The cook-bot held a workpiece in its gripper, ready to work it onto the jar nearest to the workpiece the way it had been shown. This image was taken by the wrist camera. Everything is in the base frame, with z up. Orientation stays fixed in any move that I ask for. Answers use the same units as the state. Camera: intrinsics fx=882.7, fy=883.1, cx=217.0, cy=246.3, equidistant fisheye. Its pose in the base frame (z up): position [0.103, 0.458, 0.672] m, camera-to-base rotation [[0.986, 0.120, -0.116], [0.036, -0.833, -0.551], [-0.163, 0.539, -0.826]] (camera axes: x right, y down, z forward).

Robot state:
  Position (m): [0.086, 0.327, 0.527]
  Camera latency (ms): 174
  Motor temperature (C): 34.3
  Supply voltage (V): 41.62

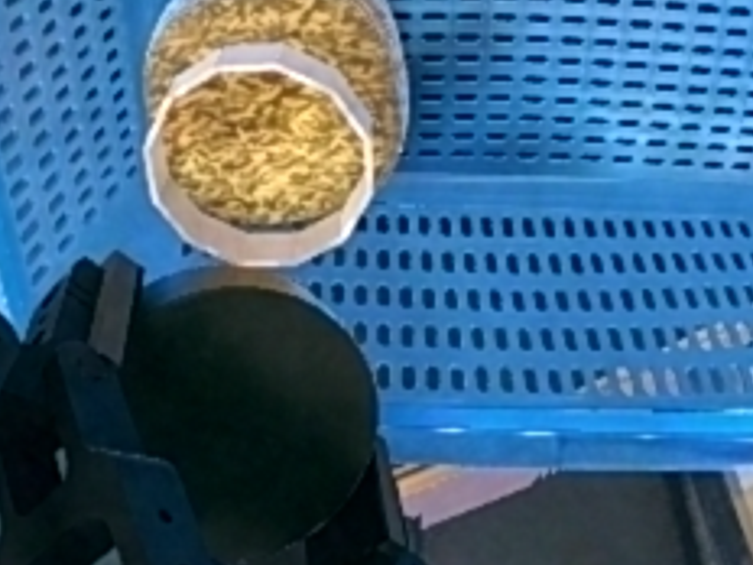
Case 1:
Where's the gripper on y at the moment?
0.327

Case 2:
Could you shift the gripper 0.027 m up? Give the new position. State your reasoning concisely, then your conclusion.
Now at [0.086, 0.327, 0.527]
Move by [0.000, 0.000, 0.027]
x: 0.086 + 0.000 = 0.086
y: 0.327 + 0.000 = 0.327
z: 0.527 + 0.027 = 0.554
Answer: [0.086, 0.327, 0.554]

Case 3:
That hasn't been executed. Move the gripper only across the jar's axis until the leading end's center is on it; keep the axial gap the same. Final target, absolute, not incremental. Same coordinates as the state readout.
[0.087, 0.357, 0.527]
